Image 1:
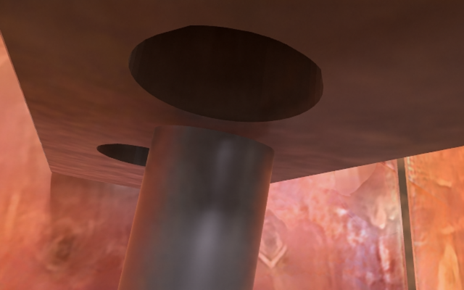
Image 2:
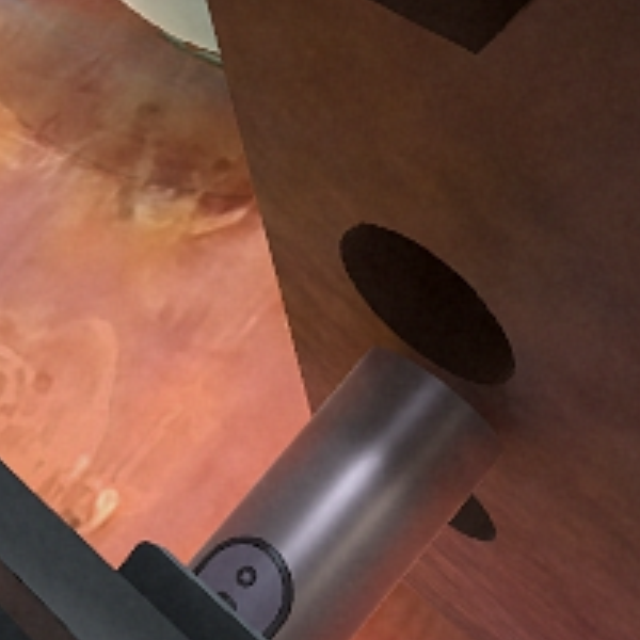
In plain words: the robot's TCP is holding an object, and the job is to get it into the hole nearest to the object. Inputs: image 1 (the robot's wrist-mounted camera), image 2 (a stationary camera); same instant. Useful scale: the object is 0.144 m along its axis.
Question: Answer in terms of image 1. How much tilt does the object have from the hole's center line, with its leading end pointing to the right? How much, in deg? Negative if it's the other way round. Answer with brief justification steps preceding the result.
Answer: Leading end at (214, 142)
20 mm back along its center line: (193, 252)
If it were straight, that would be at (197, 254)
The difference has a component of 4.3 px to the left
At about 5.8 px/mm, that's 4.3 / 5.8 = 0.7 mm
Its rear end leans asin(0.7 / 20) = 2° that way, so its leading end points to the right
=> +2
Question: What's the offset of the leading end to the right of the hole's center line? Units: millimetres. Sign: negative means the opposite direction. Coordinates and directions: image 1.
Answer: -0.5
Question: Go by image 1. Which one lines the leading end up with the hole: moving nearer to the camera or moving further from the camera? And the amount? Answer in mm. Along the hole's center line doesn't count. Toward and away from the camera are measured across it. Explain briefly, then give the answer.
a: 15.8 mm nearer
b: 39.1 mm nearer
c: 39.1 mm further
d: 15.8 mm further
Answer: Image 1: leading end at (214, 142), hole at (226, 86)
Image 2: leading end at (435, 401), hole at (423, 306)
Let g be the gap along the axis, d the offset away from image 1's camera, and s the offset to the right in image 1
s ≈ -0.5 mm
In image 1 it looks 10.5 mm out along the axis: 0.9 g + 0.43 d = 10.5
In image 2 it looks 9.9 mm across the axis (right is positive): 0.65 d + 0.76 s = 9.9
Solving: g = 4.1 mm, d = 15.8 mm
=> a
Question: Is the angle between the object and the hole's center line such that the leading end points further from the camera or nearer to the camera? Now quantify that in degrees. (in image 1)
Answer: 6° nearer
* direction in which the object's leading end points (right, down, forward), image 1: [0.18, -0.97, 0.17]
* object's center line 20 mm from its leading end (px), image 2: (340, 514)
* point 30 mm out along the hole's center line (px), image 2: (264, 476)
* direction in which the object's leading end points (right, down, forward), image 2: [0.65, -0.75, 0.12]
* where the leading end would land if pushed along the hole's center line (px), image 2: (454, 380)
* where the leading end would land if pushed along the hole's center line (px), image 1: (217, 121)
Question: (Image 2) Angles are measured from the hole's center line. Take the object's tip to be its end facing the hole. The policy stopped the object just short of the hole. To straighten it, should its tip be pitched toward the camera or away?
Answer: Its tip should be pitched away from the camera.
